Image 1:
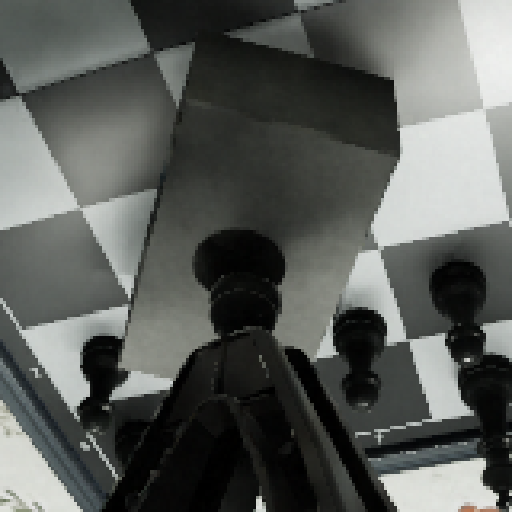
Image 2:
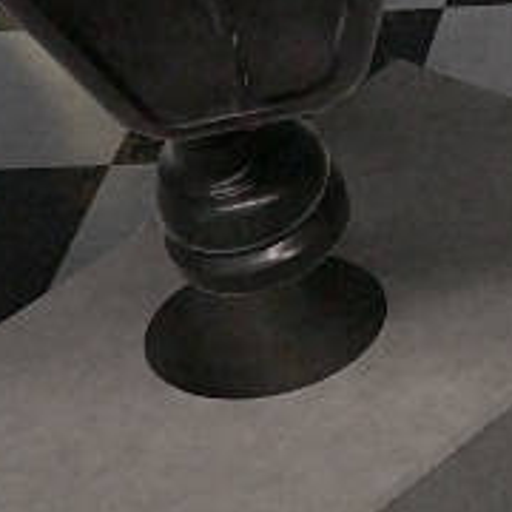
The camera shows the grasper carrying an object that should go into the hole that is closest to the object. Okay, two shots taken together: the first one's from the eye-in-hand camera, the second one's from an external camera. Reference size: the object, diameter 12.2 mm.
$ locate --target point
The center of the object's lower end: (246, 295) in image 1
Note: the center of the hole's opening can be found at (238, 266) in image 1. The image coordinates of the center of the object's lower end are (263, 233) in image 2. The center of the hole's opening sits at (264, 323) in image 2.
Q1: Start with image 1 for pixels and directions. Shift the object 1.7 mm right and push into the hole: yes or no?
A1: No. That move goes the wrong way. Tilt the object's tail end 3° right and 9° closer to the camera, pivoting on its leading end. Move the object 1.7 mm left. Then guide it straight in.
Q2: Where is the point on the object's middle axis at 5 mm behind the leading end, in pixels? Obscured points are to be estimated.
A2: (242, 318)
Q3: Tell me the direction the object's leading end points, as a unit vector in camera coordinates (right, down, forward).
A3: [0.11, -0.80, 0.59]
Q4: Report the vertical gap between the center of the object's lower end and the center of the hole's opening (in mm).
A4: 7.7
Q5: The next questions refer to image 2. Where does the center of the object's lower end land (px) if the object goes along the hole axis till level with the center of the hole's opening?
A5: (285, 329)
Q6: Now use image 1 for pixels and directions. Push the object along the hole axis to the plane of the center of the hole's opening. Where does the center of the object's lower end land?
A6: (248, 267)
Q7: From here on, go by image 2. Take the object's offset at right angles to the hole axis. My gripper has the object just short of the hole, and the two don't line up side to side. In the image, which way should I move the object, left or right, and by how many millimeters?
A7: Left, 1.3 mm
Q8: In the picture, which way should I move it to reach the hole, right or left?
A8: left
